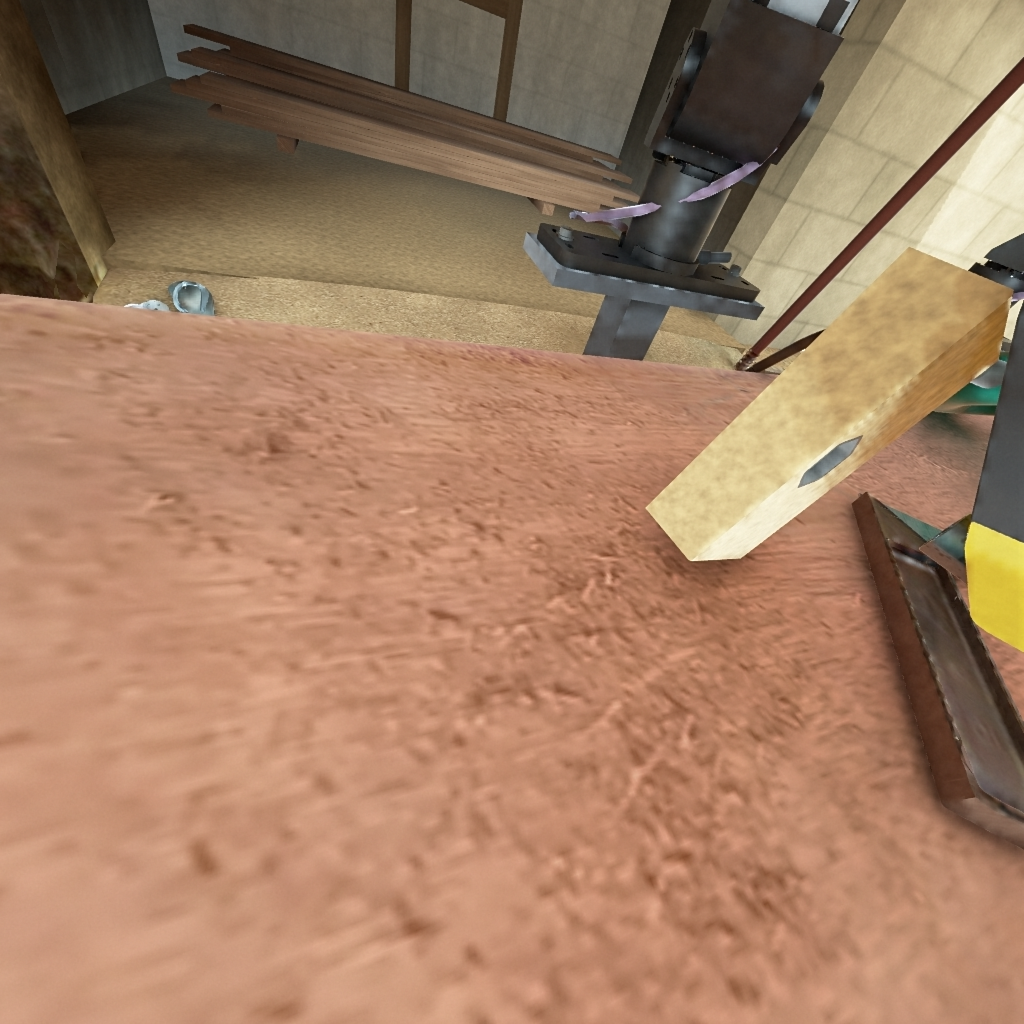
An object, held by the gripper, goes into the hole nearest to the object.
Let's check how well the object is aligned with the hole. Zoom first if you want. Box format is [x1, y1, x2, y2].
[714, 330, 1024, 640]
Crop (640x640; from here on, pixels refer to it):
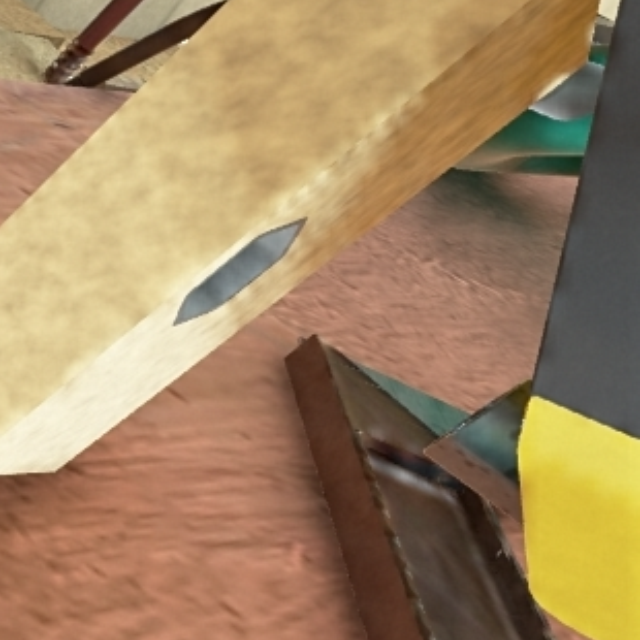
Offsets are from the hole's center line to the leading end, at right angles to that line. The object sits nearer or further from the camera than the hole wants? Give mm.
Further, 10 mm.
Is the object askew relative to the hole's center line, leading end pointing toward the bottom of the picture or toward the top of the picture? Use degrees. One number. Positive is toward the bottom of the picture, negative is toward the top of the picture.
3
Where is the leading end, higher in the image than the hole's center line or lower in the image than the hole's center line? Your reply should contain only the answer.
higher
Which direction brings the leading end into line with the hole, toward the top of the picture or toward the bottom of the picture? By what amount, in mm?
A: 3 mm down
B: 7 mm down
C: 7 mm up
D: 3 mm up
A
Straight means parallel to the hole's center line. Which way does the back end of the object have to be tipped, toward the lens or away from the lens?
Toward the lens
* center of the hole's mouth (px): [237, 274]
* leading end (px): [473, 415]
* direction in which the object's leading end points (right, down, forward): [-0.51, -0.70, 0.51]
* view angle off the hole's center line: 77 degrees
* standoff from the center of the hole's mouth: 26 mm
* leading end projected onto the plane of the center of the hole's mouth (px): [277, 265]
